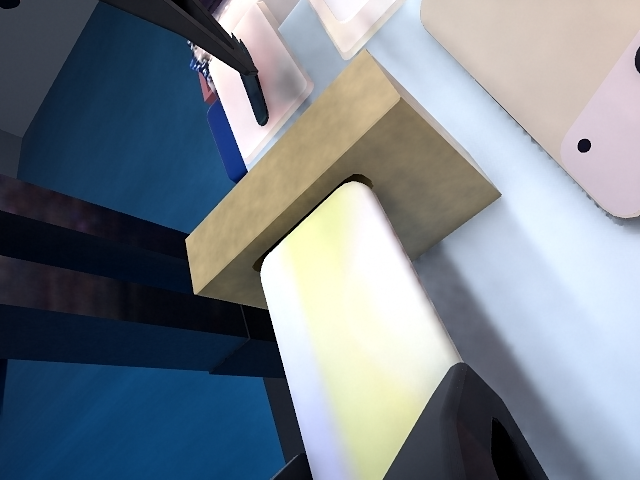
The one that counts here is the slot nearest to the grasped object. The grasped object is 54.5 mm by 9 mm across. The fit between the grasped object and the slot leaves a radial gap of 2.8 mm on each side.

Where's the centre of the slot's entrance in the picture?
(309, 228)
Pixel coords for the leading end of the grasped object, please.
(307, 222)
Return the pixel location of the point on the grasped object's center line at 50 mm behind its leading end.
(355, 350)
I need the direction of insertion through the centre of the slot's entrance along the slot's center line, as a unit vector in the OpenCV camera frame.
[-0.31, -0.76, 0.58]
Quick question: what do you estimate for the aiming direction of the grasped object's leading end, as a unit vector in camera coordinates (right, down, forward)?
[-0.29, -0.77, 0.57]
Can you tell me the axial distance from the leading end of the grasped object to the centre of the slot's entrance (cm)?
0.49 cm
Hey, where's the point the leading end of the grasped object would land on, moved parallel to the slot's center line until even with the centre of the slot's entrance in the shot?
(303, 212)
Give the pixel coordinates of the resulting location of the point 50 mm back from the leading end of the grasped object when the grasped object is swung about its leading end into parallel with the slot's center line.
(357, 349)
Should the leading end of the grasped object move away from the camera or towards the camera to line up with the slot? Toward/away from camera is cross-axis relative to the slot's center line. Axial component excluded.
away
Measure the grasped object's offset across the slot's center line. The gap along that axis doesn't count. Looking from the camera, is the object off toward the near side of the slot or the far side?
Near side
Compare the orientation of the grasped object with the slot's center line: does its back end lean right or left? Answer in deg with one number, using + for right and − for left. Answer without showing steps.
-1
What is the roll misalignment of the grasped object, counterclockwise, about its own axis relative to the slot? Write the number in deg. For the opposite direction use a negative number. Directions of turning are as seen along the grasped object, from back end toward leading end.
2
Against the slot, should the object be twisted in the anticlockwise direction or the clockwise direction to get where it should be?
clockwise
